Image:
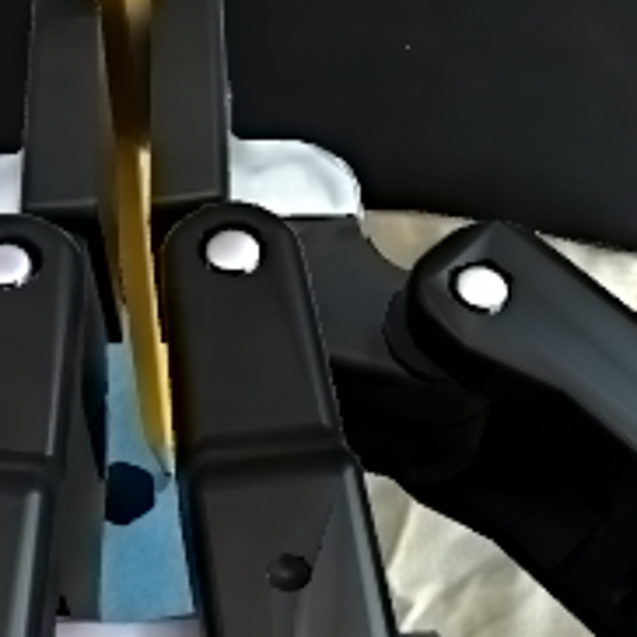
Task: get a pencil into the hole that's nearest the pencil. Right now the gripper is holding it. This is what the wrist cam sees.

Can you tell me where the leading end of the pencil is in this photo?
(169, 476)
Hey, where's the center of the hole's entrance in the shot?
(121, 493)
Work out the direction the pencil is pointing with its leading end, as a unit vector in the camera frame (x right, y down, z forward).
[0.04, 0.75, 0.66]
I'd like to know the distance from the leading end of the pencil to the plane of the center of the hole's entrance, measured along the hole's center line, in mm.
0 mm
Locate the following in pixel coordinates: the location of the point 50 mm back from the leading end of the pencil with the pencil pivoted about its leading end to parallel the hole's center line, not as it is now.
(143, 306)
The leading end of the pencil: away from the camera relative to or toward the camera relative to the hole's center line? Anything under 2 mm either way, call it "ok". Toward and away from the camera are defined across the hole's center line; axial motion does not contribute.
ok
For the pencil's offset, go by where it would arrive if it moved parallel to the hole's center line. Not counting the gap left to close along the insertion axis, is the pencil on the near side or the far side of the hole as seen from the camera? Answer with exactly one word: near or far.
far
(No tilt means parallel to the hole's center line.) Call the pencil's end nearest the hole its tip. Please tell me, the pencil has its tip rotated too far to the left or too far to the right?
Too far to the left.
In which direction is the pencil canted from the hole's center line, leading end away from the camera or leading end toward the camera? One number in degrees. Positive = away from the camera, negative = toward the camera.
-7
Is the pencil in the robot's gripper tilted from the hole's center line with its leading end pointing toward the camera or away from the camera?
Toward
